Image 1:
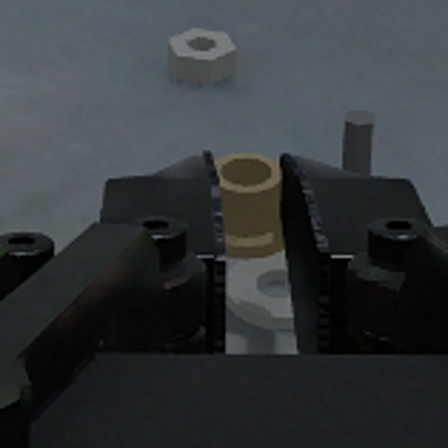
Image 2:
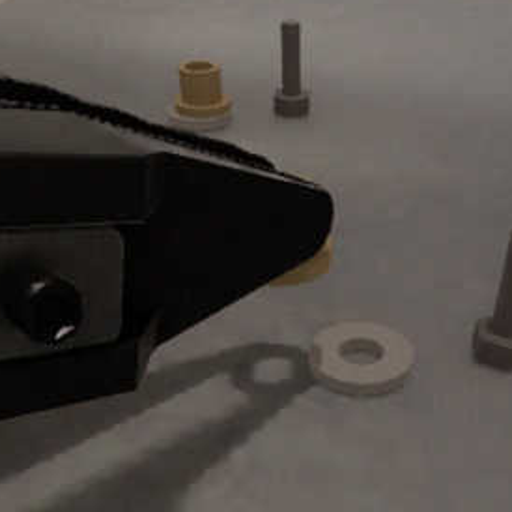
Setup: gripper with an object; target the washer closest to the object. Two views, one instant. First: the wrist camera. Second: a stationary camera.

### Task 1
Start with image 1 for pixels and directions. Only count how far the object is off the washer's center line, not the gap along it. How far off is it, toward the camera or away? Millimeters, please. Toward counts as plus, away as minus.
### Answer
+11 mm
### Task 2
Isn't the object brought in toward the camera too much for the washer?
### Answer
Yes
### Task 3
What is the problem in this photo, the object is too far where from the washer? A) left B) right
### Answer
A
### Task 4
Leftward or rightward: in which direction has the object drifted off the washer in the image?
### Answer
Leftward
